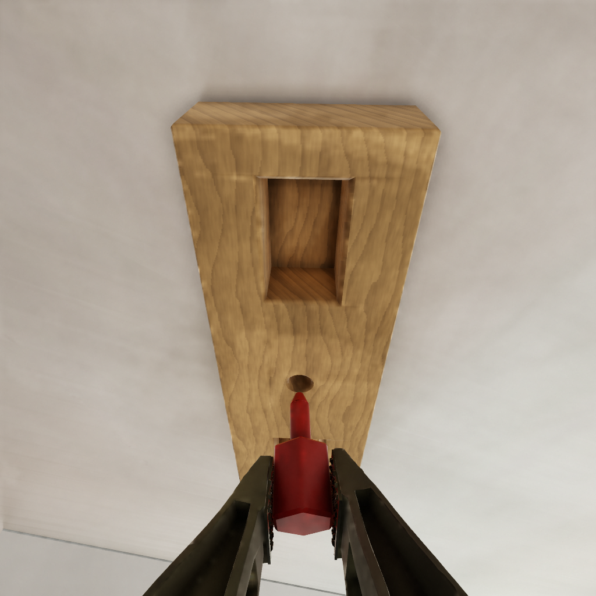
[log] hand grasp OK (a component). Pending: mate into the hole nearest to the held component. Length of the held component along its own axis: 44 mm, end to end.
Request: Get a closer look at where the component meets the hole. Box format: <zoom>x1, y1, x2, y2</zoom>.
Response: <zoom>220, 330, 380, 490</zoom>
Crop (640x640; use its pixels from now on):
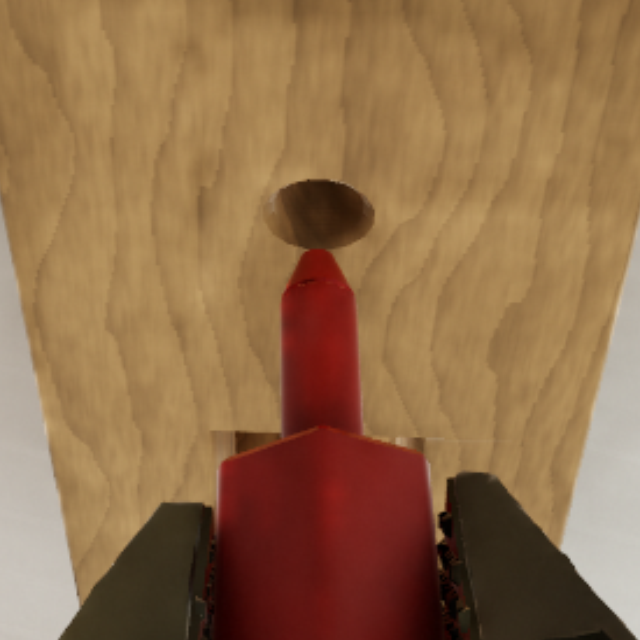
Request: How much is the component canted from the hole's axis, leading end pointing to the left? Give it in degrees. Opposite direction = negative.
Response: 3
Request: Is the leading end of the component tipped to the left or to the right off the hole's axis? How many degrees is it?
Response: Left, 3 degrees
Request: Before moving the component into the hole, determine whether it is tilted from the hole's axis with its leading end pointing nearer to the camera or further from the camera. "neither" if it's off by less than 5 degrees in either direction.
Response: neither
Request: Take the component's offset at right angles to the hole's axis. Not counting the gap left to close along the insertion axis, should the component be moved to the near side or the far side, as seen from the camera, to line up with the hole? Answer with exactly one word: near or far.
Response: far
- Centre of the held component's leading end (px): [316, 256]
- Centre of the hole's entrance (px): [318, 215]
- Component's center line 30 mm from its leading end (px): [326, 578]
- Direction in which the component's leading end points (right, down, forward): [-0.02, -0.63, 0.77]
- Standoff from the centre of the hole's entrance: 7 mm
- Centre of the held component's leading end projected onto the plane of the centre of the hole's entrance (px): [319, 195]
